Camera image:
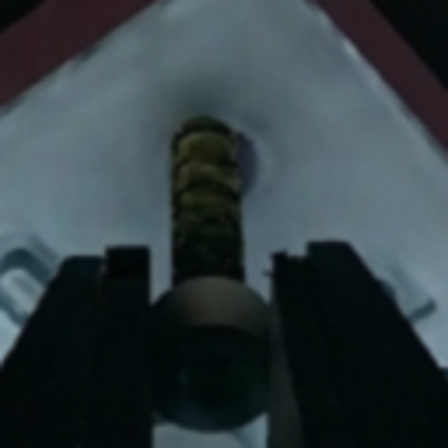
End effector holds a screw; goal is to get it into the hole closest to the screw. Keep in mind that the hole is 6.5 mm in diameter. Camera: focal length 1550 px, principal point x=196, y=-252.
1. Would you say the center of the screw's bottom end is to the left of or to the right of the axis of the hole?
Left
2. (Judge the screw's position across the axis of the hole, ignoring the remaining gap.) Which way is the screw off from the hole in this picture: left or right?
left
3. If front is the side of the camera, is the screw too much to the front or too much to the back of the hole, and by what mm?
Too much to the front, 3 mm.
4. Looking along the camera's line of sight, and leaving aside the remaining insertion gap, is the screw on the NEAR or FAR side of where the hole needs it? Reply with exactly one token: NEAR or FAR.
NEAR
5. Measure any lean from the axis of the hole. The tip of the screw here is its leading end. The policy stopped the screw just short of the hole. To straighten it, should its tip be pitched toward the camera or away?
Its tip should be pitched toward the camera.
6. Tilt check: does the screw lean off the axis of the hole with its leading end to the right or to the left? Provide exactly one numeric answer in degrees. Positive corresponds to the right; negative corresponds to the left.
-1
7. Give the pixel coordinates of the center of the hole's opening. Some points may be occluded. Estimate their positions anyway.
x=214, y=166
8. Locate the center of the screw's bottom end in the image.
x=202, y=135
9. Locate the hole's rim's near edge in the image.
x=213, y=129
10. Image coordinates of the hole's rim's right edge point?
x=258, y=164
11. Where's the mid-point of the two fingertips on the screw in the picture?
x=210, y=332
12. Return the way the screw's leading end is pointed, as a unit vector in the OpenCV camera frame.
[-0.02, -0.35, 0.94]
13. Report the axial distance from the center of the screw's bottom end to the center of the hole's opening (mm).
1
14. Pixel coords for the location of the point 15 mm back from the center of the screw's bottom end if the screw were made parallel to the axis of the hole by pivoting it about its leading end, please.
x=205, y=279
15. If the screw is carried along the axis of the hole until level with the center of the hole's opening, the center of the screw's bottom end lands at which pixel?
x=202, y=129
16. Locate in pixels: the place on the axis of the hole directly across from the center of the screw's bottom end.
x=214, y=172
